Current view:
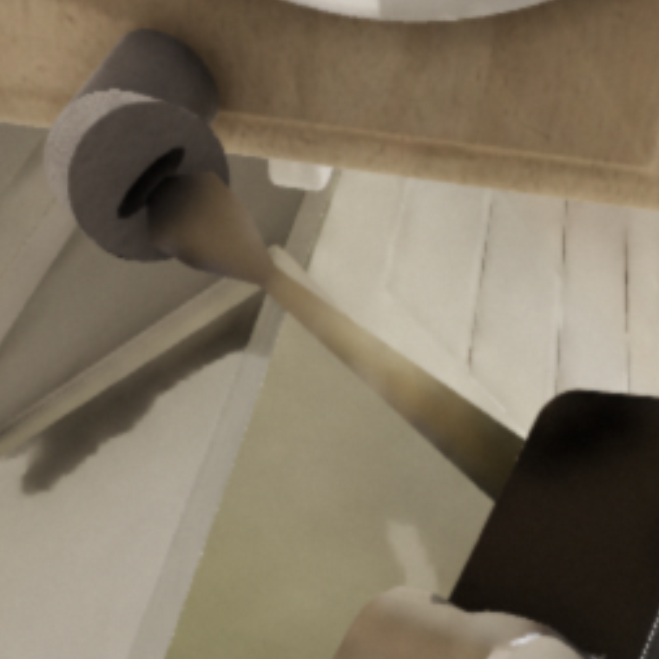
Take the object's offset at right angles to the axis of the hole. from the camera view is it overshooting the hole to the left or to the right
to the right
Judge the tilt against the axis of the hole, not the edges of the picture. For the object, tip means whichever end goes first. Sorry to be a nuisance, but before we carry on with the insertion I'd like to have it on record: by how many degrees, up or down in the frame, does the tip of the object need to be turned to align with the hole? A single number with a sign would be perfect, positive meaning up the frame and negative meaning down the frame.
-6°
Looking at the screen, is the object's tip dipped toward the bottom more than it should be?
No
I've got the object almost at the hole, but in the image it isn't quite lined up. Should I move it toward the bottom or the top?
top
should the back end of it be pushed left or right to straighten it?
left
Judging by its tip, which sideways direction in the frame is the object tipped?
Left
